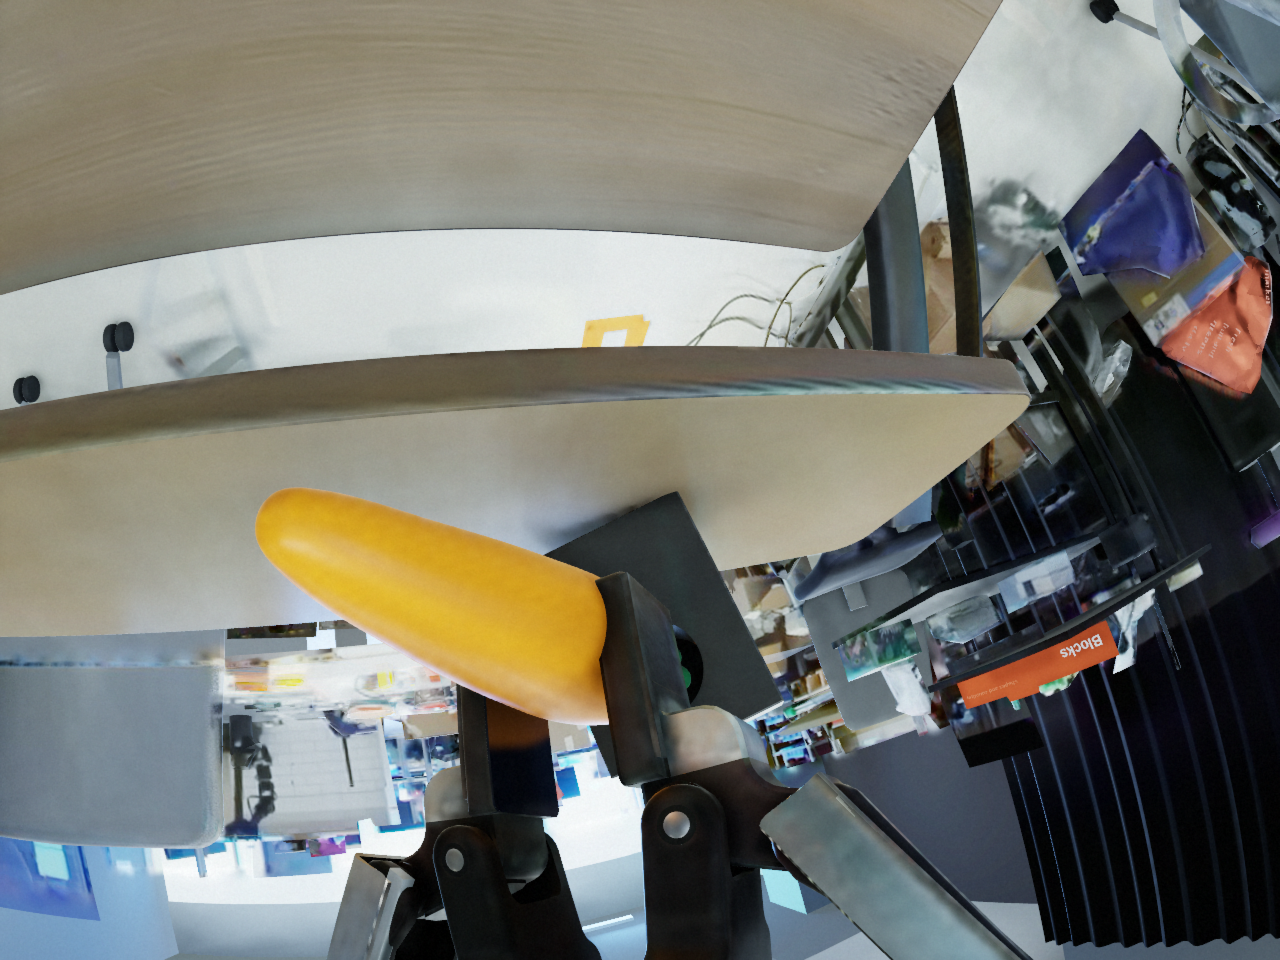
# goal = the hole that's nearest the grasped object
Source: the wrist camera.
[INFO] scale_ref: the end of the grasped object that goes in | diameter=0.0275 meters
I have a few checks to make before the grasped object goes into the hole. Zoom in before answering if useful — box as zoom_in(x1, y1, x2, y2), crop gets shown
zoom_in(470, 500, 800, 830)
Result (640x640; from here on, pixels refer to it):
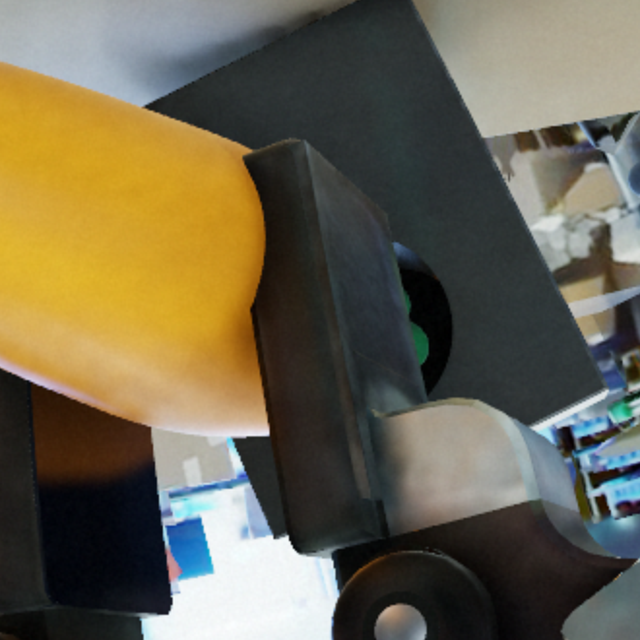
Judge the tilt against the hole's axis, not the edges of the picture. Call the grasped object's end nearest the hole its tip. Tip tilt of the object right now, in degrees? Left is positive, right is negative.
-7°
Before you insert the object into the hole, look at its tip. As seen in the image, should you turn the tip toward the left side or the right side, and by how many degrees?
The left side, 7 degrees
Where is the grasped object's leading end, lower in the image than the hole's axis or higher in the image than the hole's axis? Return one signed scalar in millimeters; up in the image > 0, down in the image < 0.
-2
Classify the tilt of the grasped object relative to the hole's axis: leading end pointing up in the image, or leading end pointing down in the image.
down
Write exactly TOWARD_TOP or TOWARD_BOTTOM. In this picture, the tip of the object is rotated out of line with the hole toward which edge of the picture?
TOWARD_BOTTOM
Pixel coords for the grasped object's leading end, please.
(363, 345)
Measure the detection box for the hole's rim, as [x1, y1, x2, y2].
[256, 233, 452, 429]
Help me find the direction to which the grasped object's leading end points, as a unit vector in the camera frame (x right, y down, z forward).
[0.34, 0.41, 0.85]
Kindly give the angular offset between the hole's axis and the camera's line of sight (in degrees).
12°
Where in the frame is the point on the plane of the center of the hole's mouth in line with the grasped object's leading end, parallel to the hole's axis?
(367, 347)
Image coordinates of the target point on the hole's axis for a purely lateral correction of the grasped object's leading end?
(348, 329)
